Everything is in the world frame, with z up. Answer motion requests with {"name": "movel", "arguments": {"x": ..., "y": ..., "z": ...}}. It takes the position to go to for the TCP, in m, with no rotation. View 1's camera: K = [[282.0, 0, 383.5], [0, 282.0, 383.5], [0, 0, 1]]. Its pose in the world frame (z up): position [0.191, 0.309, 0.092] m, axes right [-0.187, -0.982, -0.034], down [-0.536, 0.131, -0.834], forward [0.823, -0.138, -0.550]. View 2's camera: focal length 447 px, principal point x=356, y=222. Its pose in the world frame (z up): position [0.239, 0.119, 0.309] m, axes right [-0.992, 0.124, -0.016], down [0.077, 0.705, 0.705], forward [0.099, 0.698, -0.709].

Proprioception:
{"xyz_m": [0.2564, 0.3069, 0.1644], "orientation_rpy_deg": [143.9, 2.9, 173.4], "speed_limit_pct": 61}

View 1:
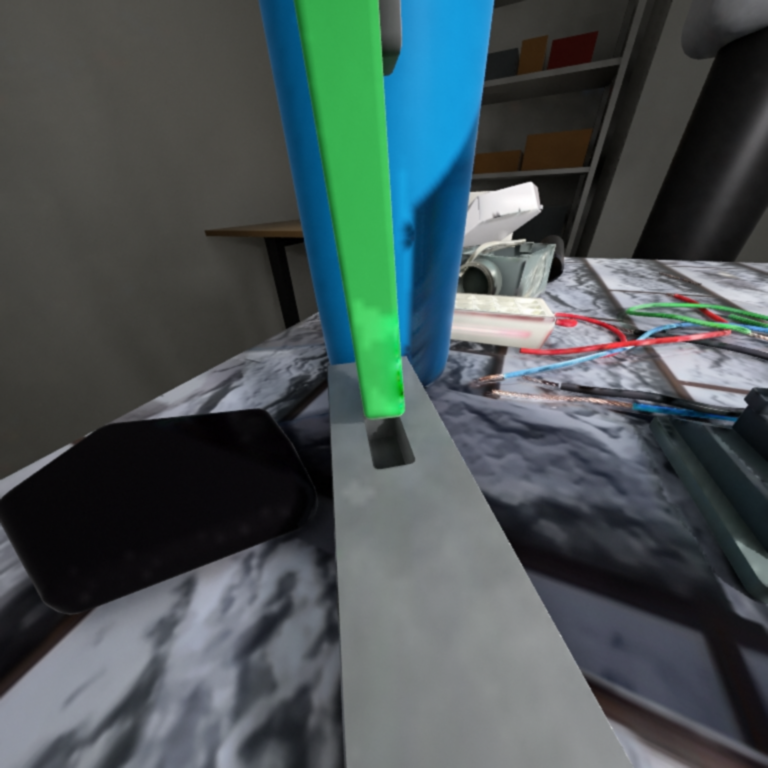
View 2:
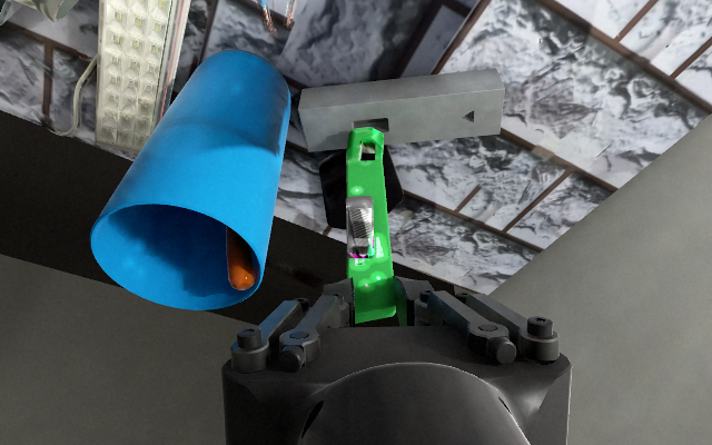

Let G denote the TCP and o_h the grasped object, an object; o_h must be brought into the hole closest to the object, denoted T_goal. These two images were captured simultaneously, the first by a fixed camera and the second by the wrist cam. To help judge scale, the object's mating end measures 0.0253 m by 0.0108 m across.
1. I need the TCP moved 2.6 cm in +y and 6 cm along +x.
{"name": "movel", "arguments": {"x": 0.3164, "y": 0.3329, "z": 0.1644}}
